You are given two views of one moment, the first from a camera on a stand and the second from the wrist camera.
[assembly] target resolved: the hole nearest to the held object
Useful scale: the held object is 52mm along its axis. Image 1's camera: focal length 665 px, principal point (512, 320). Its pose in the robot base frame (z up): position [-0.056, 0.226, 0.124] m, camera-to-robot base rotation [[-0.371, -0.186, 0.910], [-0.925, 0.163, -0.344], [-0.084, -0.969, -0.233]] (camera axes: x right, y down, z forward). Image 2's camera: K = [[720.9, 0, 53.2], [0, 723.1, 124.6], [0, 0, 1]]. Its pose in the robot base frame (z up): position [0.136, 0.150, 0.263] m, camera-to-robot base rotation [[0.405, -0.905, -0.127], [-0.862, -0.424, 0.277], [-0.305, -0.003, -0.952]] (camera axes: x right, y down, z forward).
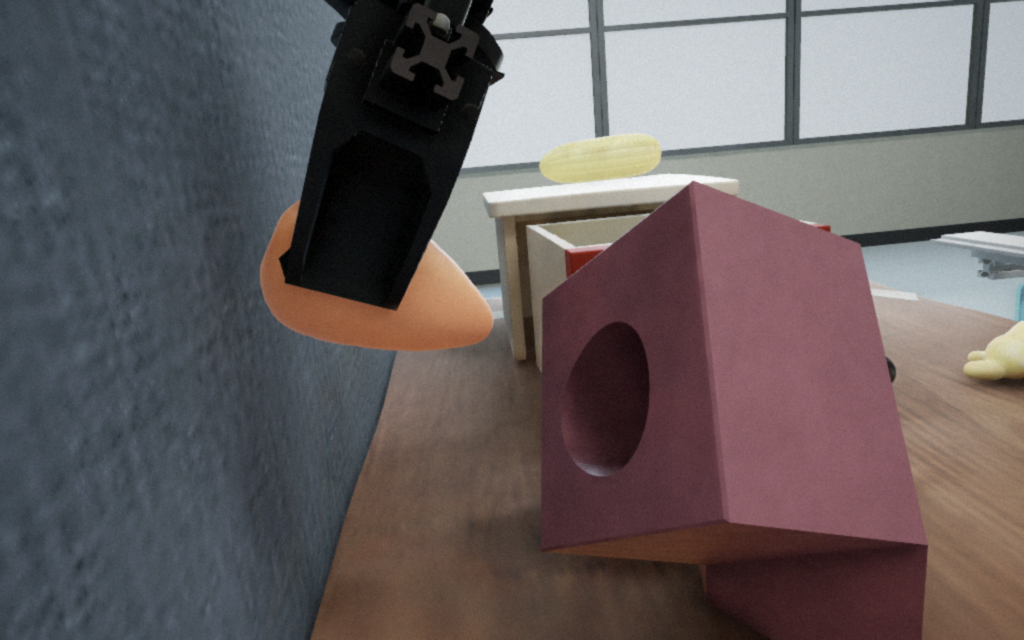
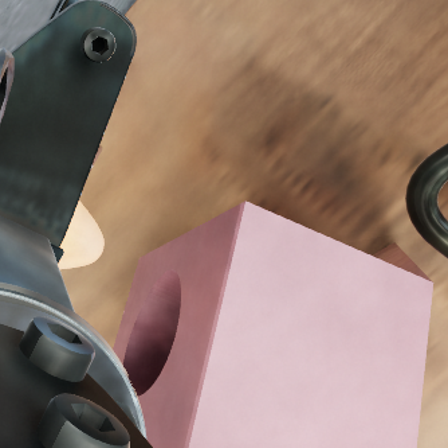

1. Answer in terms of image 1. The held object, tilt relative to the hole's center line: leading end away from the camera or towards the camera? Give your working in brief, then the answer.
If it were straight, the held object would be seen about 68° from end-on
It's seen about 70° from end-on
Its tail end leans 70 - 68 = 2° away from the camera, so its leading end points towards the camera
So: Towards
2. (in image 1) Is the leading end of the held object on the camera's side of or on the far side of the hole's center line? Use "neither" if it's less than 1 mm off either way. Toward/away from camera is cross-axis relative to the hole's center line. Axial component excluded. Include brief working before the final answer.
Image 1: leading end at (490, 328), hole at (602, 399)
Image 2: leading end at (101, 251), hole at (151, 333)
Let g be the gap along the axis, d the offset away from image 1's camera, and s the offset downward in image 1
s ≈ -10.6 mm
In image 1 it looks 28.7 mm out along the axis: 0.84 g + 0.54 d + 0.02 s = 28.7
In image 2 it looks -14.0 mm across the axis (down is positive): -0.98 d - 0.19 s = -14.0
Solving: g = 23.9 mm, d = 16.3 mm
So: Far side
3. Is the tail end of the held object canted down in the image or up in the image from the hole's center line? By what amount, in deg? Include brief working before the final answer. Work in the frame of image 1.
Leading end at (490, 328)
50 mm back along its center line: (281, 246)
If it were straight, that would be at (272, 278)
The difference has a component of 34.9 px up in the image
At about 4.8 px/mm, that's 34.9 / 4.8 = 7.3 mm
Its tail end leans asin(7.3 / 50) = 8° that way, so its leading end points down in the image
So: 8° up
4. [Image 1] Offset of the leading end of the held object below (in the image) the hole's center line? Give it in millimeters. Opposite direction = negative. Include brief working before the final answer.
Leading end at (490, 328), hole at (602, 399)
Gap along the axis ≈ 24.0 mm
Pushed straight in, it lands at (576, 348)
Its miss has a component of 44.4 px up in the image
Scale that way ≈ 4.17 px/mm
Offset = 44.4 / 4.17 = 10.6 mm
So: -10.6
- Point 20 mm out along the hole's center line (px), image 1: (525, 384)
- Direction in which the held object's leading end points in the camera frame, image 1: [0.86, 0.35, 0.36]
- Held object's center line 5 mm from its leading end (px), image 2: (83, 243)
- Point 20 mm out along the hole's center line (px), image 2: (84, 305)
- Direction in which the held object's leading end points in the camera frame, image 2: [0.88, 0.42, 0.24]
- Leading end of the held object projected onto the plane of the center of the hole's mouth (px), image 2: (186, 286)
